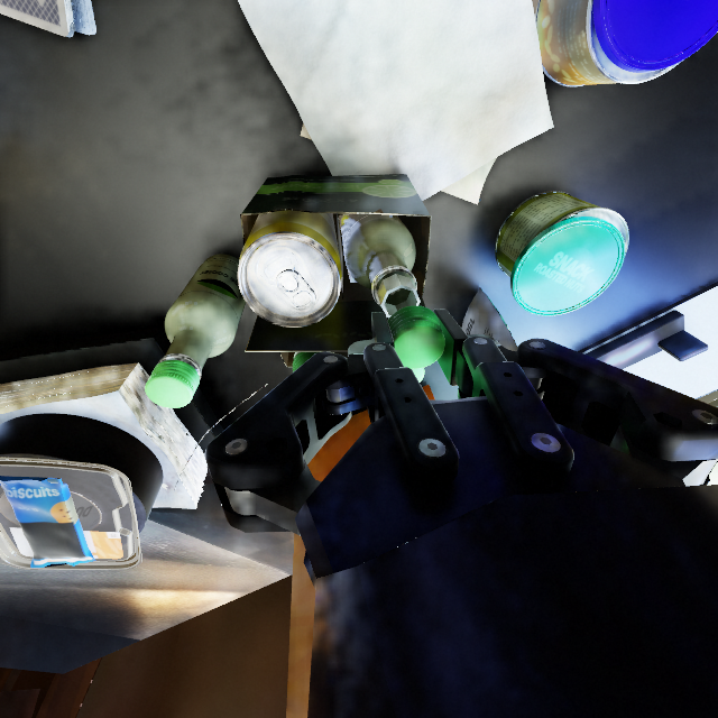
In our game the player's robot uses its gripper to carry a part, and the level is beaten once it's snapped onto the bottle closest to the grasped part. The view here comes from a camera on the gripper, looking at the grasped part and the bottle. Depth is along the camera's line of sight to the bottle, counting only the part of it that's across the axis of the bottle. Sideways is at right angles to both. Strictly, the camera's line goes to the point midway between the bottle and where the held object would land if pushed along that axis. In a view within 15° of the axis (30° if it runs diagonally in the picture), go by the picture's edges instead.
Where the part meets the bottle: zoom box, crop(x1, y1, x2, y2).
crop(330, 250, 450, 370)
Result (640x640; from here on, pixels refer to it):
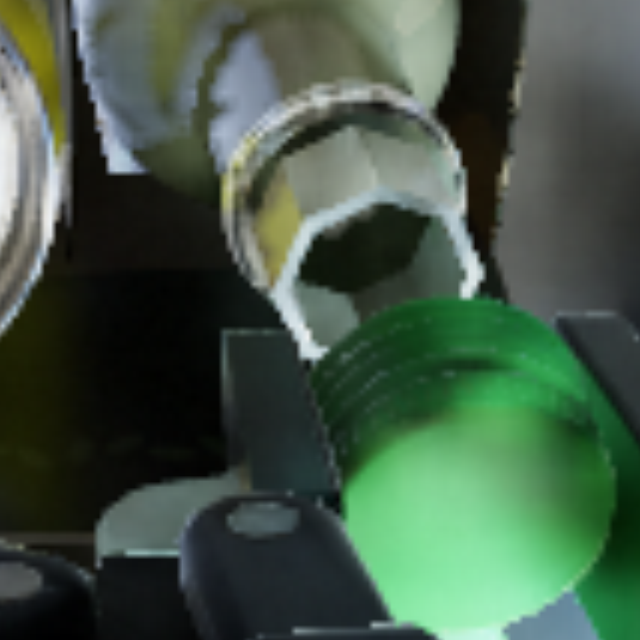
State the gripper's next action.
Swing the part's rear end 4 deg right and 3 deg closer to the camera, pivoting on its leading end. Shift the part 2.4 mm closer to the camera. Then guide it straight on.
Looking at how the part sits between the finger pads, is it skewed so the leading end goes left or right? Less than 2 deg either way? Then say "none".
none
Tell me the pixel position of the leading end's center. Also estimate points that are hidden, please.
(433, 408)
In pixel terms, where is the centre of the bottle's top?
(377, 285)
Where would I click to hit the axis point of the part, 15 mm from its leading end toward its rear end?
(463, 514)
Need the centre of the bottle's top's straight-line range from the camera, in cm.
17.9 cm
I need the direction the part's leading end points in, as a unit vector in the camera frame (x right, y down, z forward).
[-0.05, -0.66, 0.75]
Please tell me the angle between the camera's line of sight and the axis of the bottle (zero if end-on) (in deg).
31 deg
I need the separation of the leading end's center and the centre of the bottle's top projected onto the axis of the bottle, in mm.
19.3 mm
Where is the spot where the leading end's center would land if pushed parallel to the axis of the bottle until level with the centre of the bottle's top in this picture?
(389, 304)
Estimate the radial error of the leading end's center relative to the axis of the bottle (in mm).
2.5 mm
